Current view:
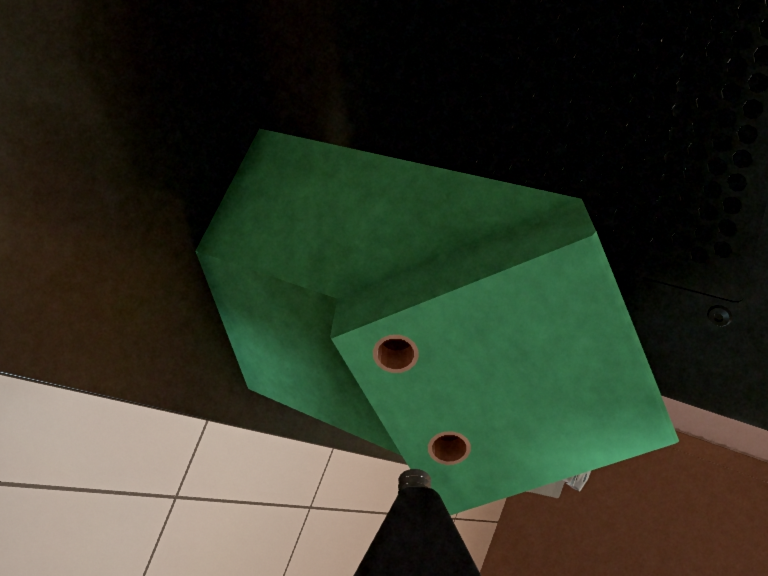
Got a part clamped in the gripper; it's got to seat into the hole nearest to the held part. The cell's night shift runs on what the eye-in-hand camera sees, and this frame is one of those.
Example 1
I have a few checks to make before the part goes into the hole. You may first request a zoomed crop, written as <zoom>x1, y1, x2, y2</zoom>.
<zoom>310, 260, 570, 520</zoom>
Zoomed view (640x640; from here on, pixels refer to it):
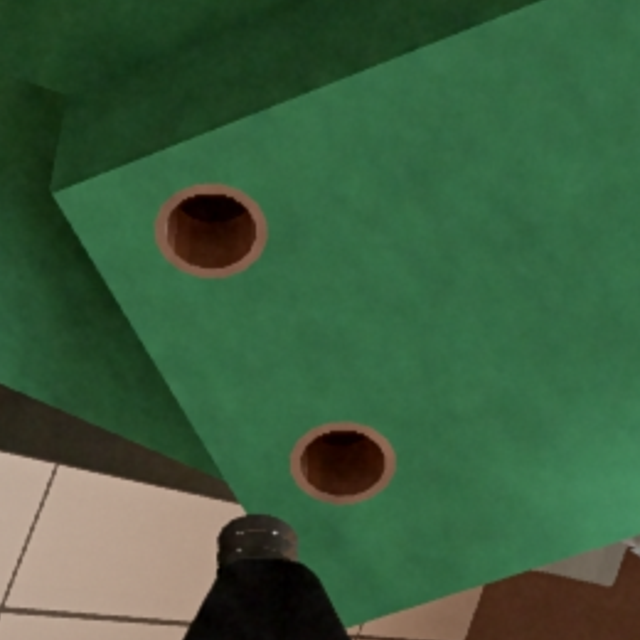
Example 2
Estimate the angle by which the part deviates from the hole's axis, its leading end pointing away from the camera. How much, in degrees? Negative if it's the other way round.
-4
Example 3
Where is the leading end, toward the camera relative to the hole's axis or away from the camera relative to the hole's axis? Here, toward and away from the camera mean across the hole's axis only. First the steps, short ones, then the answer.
Leading end at (257, 534), hole at (210, 231)
Gap along the axis ≈ 28.6 mm
Pushed straight in, it lands at (261, 257)
Its miss has a component of 23.7 px away from the camera
Scale that way ≈ 11.68 px/mm
Offset = 23.7 / 11.68 = 2.0 mm
Answer: away
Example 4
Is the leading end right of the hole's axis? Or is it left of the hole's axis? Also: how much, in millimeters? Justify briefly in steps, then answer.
Leading end at (257, 534), hole at (210, 231)
Gap along the axis ≈ 28.6 mm
Pushed straight in, it lands at (261, 257)
Its miss has a component of 51.4 px right
Scale that way ≈ 14.07 px/mm
Offset = 51.4 / 14.07 = 3.7 mm
Answer: right, 3.7 mm
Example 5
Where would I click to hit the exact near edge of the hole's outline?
(211, 192)
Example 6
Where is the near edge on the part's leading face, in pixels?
(259, 505)
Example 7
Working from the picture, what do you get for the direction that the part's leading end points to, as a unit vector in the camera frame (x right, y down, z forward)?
[0.04, -0.54, 0.84]
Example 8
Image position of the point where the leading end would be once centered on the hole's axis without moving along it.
(196, 505)
